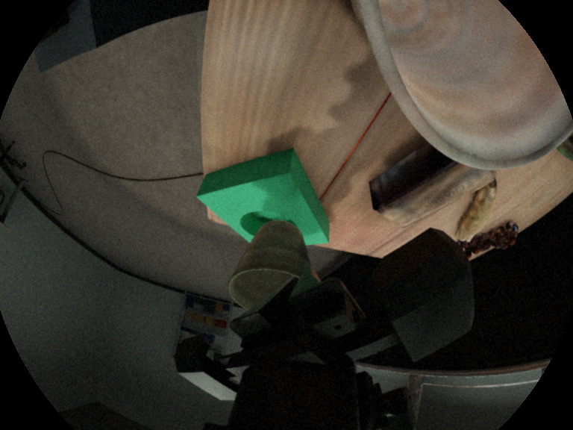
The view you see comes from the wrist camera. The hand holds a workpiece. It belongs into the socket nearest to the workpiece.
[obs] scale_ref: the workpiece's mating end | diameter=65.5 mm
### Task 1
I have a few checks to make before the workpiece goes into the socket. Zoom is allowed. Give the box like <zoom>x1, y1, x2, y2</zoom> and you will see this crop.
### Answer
<zoom>180, 160, 340, 320</zoom>
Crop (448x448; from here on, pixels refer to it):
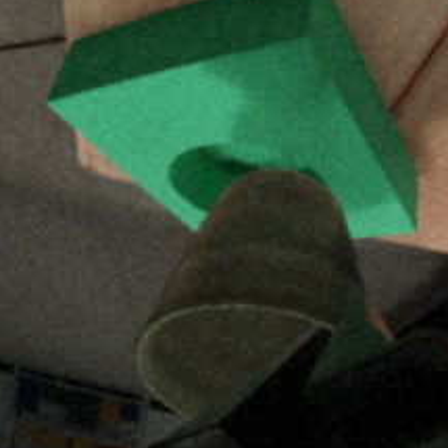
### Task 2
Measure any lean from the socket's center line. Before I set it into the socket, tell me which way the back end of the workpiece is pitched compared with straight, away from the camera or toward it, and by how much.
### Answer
Toward the camera by 22.6°
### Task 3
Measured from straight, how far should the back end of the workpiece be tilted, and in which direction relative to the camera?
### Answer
22.6°, away from the camera
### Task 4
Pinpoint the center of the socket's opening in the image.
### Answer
(247, 189)
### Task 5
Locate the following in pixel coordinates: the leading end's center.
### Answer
(279, 217)
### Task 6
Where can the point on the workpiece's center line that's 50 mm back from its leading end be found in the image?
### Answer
(266, 308)
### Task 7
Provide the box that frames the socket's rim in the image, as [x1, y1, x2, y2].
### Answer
[168, 143, 328, 225]
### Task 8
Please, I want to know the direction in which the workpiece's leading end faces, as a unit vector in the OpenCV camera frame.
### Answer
[0.07, -0.57, 0.82]
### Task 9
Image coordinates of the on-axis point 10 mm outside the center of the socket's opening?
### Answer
(244, 210)
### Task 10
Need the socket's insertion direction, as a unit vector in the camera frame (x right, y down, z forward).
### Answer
[0.12, -0.84, 0.54]
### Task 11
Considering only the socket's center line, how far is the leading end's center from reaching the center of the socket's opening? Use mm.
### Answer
10.9 mm
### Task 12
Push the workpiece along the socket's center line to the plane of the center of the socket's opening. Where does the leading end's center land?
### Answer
(283, 195)
